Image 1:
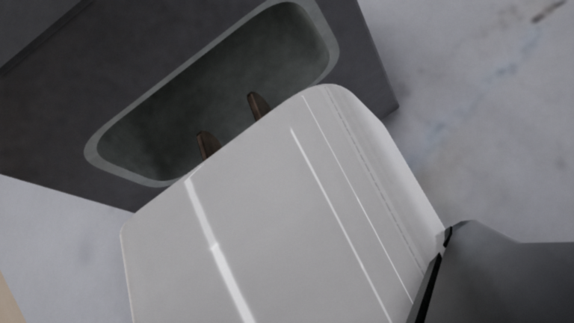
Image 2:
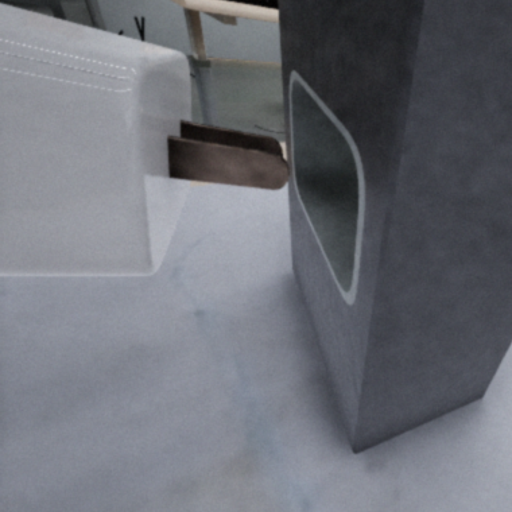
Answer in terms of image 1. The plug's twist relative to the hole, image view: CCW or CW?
CCW

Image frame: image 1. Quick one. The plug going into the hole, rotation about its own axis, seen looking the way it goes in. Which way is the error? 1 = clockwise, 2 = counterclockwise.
2

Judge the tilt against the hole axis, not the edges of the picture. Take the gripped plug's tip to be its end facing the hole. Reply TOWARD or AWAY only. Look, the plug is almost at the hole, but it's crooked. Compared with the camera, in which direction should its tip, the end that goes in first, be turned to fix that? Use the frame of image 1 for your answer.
TOWARD

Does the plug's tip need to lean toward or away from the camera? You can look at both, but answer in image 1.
It needs to lean toward the camera.

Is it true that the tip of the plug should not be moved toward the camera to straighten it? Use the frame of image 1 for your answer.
No

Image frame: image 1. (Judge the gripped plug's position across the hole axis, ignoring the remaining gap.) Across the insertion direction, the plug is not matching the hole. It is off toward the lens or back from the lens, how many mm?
Toward the lens, 3.9 mm.

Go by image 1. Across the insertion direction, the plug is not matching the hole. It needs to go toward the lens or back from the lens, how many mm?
Back from the lens, 3.9 mm.

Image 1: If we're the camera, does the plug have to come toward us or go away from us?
away from us

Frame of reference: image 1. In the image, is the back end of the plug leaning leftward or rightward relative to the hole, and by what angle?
Leftward, 7°

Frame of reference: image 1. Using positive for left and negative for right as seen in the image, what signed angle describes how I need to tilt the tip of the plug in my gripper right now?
7°

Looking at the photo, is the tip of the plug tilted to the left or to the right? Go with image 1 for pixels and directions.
To the right.
